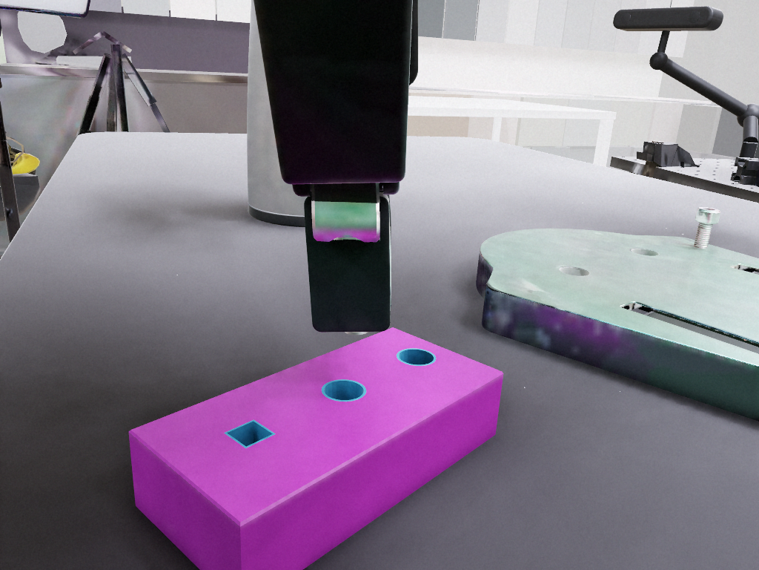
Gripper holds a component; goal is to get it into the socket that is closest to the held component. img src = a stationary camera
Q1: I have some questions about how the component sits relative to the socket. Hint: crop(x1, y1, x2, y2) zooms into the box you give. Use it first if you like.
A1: crop(280, 300, 420, 440)
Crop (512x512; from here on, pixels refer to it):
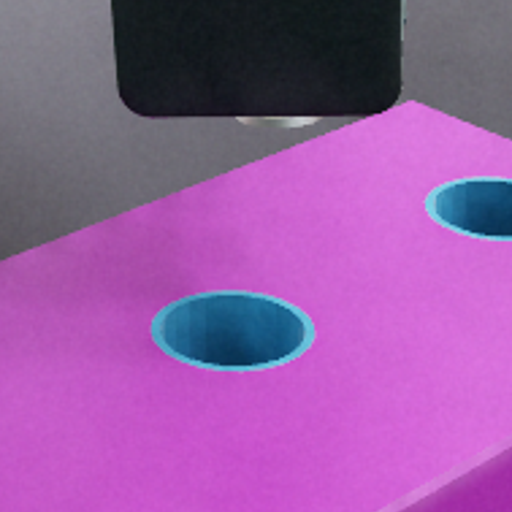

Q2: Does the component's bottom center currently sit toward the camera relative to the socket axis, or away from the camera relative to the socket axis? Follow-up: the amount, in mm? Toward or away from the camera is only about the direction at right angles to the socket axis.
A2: Away, 6 mm

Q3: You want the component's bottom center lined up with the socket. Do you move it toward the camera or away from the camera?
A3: Toward

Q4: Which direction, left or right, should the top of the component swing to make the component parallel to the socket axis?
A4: Right

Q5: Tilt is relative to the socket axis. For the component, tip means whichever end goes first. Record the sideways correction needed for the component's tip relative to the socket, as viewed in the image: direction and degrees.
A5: Left, 5°
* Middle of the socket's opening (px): (233, 329)
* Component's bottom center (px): (281, 108)
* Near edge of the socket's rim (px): (230, 366)
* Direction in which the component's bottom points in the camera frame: [0.03, 0.94, 0.33]
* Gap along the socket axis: 17 mm
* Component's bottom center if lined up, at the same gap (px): (240, 140)
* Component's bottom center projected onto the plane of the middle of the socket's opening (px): (273, 292)
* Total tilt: 5 degrees
